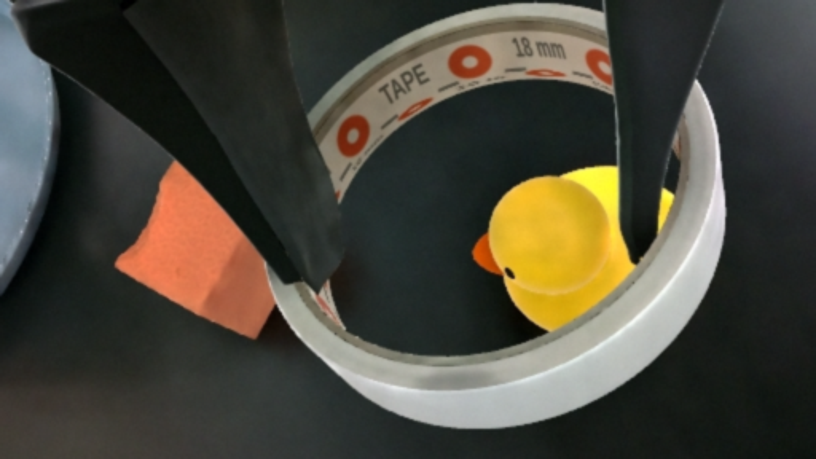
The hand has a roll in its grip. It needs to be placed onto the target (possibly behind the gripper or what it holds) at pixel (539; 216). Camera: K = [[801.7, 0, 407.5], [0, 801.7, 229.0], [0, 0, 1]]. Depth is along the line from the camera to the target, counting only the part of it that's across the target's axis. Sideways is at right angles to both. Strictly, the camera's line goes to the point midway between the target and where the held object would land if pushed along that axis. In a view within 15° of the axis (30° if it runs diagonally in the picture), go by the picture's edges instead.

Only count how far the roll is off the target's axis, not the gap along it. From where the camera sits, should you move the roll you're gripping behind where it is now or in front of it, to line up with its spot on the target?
Behind
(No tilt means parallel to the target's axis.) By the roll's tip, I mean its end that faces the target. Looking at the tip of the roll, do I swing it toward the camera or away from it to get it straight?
Away
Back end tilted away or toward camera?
away
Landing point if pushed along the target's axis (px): [508, 243]
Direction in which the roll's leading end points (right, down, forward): [0.36, 0.53, 0.77]
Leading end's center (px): [493, 221]
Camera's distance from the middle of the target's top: 18.1 cm
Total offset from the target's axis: 9.1 mm
